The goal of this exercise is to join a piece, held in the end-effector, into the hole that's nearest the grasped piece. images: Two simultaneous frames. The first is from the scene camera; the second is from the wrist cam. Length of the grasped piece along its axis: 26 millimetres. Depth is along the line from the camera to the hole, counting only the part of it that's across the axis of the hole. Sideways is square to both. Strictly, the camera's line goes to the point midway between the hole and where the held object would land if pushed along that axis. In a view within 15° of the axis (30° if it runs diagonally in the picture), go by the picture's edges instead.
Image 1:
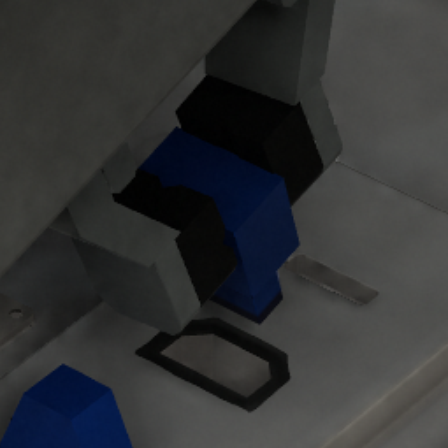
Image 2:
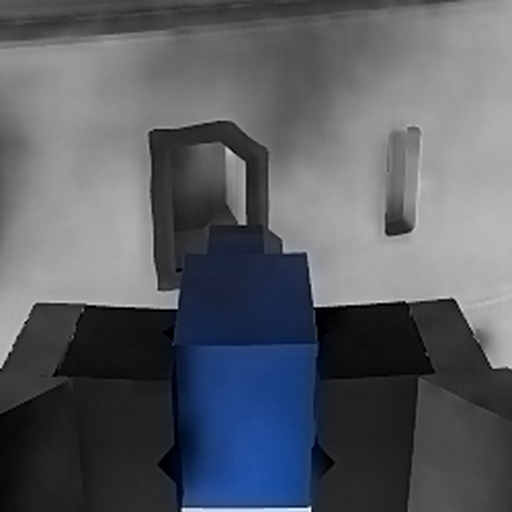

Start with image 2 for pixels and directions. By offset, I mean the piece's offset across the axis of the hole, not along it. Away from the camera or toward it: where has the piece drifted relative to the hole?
Away from it

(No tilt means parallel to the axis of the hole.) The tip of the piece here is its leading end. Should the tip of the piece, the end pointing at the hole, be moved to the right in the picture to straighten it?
No

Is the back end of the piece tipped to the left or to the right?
left
